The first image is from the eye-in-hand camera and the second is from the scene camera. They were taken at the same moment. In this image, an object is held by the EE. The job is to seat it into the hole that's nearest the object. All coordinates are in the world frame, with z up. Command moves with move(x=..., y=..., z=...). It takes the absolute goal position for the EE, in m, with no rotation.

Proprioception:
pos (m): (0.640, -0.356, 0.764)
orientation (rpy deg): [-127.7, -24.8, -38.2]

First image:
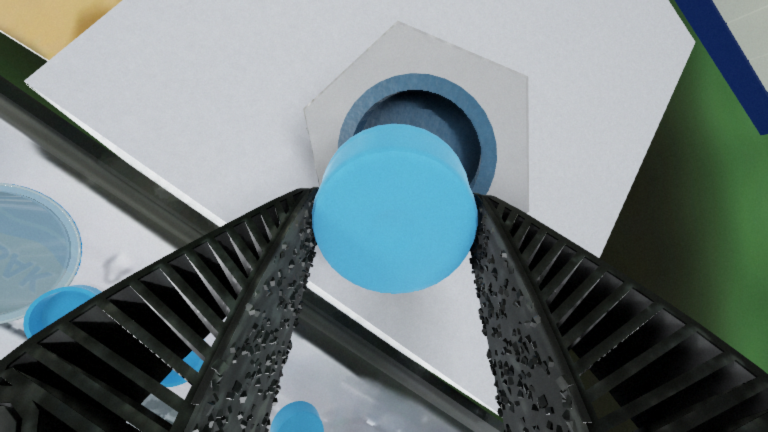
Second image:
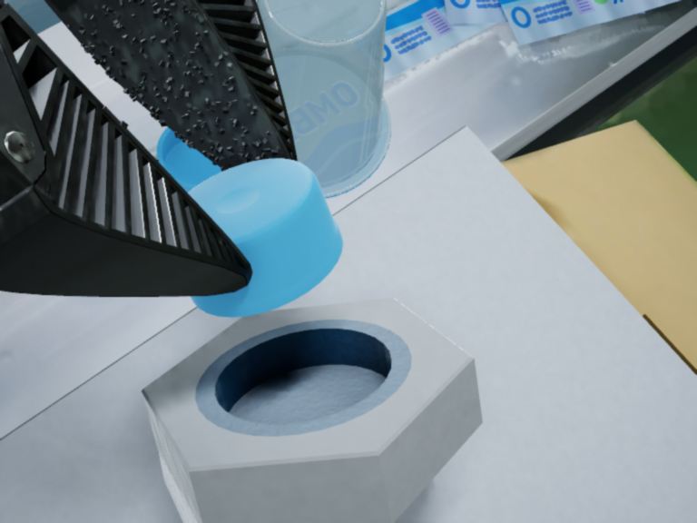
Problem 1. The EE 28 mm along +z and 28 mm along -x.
move(x=0.612, y=-0.356, z=0.792)
